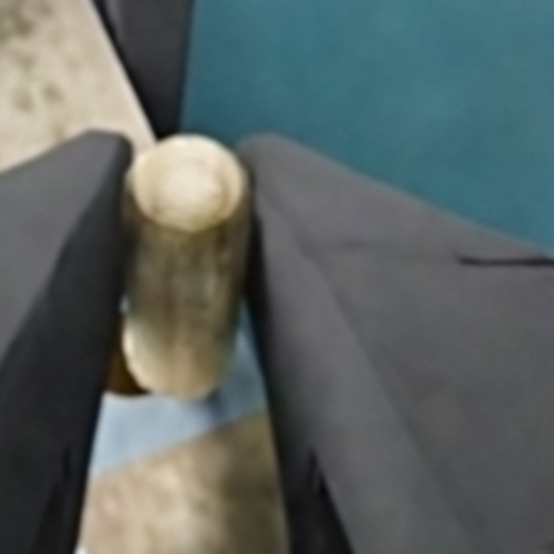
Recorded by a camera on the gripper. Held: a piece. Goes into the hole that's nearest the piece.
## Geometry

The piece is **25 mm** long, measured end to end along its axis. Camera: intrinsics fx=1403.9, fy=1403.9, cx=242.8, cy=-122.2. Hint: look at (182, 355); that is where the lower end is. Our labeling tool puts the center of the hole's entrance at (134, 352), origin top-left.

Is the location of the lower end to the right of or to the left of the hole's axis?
right
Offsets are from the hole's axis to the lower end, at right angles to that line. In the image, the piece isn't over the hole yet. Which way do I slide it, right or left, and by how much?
Left, 3.4 mm
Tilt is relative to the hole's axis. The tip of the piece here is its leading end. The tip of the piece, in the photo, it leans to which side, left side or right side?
left
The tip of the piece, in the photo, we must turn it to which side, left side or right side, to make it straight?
right
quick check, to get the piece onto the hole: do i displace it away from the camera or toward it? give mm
away from the camera, 3.2 mm
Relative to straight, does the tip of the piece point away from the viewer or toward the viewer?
away
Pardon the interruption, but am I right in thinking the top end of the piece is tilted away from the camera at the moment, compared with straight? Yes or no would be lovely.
No
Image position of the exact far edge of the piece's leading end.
(173, 305)
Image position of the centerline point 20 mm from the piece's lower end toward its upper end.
(186, 221)
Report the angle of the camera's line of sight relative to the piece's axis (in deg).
24°
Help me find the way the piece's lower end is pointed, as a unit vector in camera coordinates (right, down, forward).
[-0.05, 0.68, 0.74]
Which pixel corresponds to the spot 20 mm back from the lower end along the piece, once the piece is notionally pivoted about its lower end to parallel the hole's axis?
(152, 172)
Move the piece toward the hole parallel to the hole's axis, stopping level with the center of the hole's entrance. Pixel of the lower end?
(185, 378)
